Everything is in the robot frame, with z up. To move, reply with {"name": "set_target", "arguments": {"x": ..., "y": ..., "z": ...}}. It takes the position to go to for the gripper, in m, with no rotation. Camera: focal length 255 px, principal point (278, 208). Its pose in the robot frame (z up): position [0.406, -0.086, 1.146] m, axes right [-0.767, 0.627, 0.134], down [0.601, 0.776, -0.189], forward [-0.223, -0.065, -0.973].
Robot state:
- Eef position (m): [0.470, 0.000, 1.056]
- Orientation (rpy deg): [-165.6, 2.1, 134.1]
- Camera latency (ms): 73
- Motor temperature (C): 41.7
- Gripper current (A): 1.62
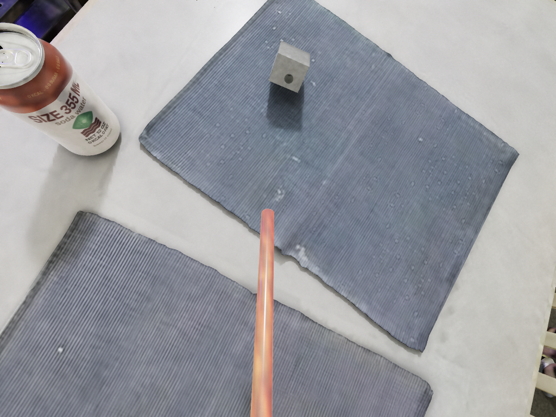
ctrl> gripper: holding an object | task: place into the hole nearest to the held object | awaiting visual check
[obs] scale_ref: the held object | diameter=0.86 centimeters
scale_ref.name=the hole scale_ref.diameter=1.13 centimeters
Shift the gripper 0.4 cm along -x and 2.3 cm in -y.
{"name": "set_target", "arguments": {"x": 0.466, "y": -0.023, "z": 1.056}}

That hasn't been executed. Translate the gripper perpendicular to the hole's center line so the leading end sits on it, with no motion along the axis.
{"name": "set_target", "arguments": {"x": 0.471, "y": 0.001, "z": 1.054}}
